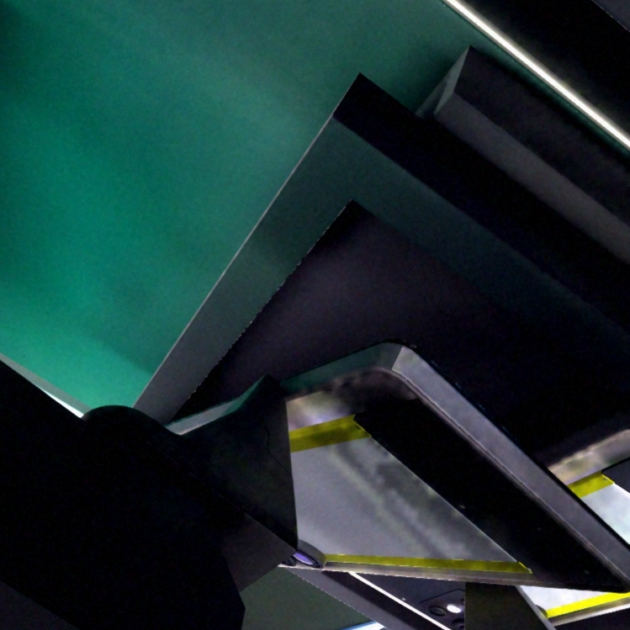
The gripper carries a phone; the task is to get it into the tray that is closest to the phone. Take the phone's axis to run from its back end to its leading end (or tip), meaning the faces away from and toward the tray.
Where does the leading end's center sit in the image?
(306, 483)

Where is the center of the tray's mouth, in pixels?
(322, 440)

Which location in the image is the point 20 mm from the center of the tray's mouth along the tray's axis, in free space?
(304, 489)

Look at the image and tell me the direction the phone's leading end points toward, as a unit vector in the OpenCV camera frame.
[0.44, -0.71, 0.55]

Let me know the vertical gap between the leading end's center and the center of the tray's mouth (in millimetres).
26.2 mm

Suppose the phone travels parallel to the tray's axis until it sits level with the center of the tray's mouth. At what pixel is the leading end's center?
(330, 417)

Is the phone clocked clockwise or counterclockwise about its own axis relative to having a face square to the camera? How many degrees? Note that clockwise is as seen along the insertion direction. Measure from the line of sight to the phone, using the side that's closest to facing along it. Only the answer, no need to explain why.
Clockwise, 26°

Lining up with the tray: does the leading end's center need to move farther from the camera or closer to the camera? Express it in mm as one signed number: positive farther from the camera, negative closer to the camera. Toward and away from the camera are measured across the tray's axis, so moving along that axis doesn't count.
14.6

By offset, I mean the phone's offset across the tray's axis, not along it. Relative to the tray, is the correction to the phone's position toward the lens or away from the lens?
Away from the lens

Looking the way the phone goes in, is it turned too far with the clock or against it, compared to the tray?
With it

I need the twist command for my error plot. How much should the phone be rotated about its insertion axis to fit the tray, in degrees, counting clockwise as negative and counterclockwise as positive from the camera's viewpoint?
10°

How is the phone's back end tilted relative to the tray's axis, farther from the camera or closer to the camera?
Farther

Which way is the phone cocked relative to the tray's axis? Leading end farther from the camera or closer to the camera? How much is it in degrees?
Closer, 10°

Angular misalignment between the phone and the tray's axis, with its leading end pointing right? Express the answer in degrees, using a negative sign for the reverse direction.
7

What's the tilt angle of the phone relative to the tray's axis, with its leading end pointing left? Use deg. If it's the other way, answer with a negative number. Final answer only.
-7
